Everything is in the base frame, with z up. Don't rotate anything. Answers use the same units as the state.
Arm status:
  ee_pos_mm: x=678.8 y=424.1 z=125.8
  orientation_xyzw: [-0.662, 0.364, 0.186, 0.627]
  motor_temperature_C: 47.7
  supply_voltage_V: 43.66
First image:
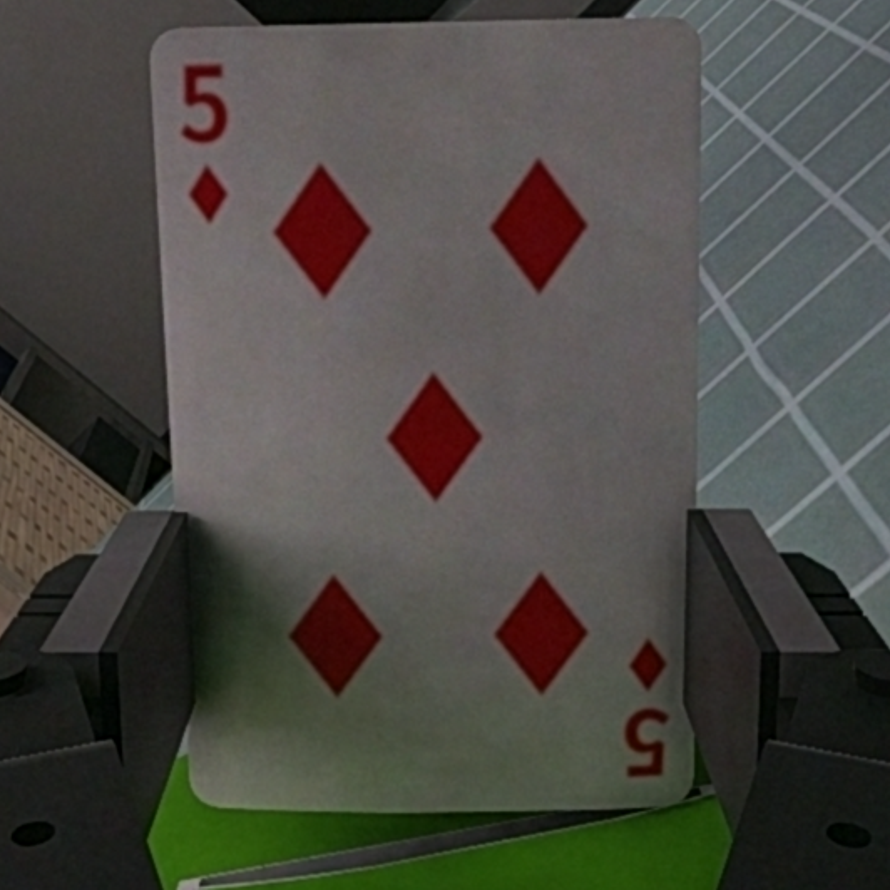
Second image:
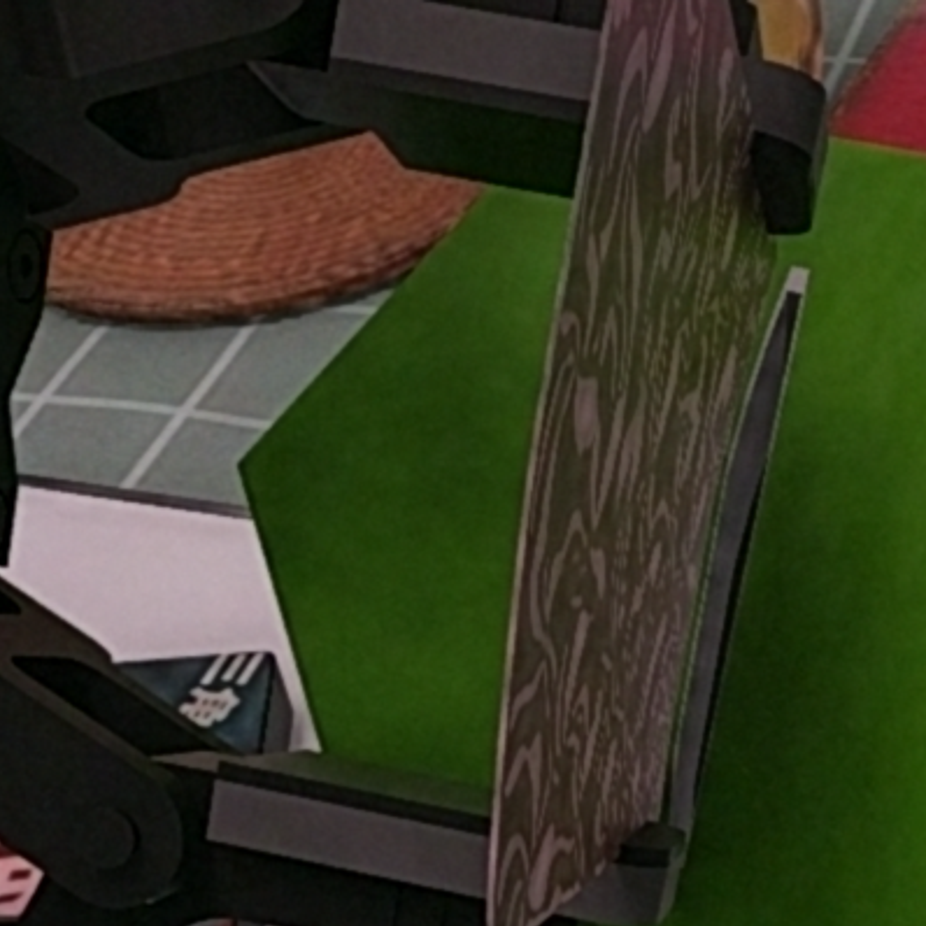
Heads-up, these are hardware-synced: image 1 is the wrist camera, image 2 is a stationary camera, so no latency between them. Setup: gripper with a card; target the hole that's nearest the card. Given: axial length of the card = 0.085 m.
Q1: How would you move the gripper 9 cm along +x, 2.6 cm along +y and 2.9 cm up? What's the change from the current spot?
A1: x=90.0 y=26.0 z=29.0
